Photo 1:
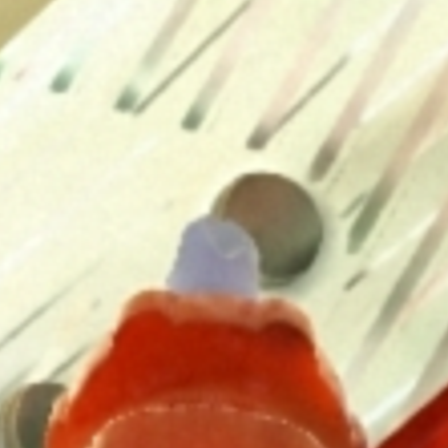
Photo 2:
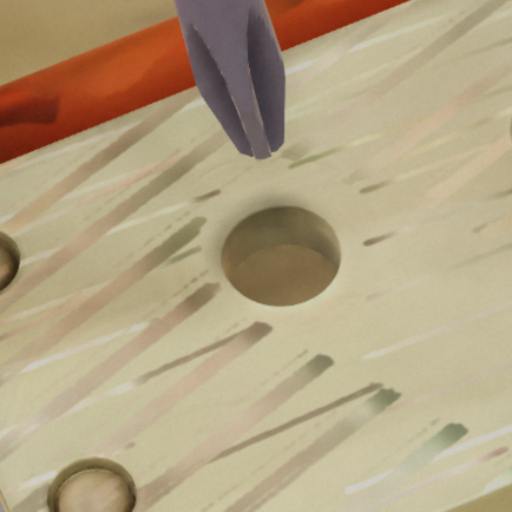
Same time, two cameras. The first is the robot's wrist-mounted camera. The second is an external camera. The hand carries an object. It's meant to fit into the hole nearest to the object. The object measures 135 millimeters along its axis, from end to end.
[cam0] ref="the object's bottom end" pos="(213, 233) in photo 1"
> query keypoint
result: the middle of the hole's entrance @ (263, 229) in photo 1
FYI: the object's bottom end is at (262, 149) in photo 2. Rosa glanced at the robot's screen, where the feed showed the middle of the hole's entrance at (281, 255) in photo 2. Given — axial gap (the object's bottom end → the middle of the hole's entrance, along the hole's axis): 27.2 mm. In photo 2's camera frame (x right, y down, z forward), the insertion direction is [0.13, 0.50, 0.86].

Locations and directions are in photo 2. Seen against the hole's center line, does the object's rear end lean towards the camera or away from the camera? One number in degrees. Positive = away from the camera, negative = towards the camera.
14
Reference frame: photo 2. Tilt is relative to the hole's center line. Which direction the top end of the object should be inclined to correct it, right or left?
It should be inclined to the right.
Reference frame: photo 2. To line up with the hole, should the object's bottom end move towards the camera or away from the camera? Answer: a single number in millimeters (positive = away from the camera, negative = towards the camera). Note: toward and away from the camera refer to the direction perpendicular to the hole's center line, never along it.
2.5
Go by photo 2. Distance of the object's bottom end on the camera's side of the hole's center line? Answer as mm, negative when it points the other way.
2.5
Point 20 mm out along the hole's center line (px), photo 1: (229, 249)
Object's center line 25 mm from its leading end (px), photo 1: (211, 306)
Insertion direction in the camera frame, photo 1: [0.26, 0.11, 0.96]
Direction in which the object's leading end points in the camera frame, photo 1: [0.04, -0.05, 1.00]
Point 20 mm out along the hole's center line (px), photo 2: (271, 165)
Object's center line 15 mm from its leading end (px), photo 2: (233, 52)
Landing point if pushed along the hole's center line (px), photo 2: (276, 272)
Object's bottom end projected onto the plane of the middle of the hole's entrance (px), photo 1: (261, 208)
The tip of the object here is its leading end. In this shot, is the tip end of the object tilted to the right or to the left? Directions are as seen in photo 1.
It's tilted to the left.
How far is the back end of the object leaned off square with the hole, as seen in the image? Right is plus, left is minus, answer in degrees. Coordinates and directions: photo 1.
13°
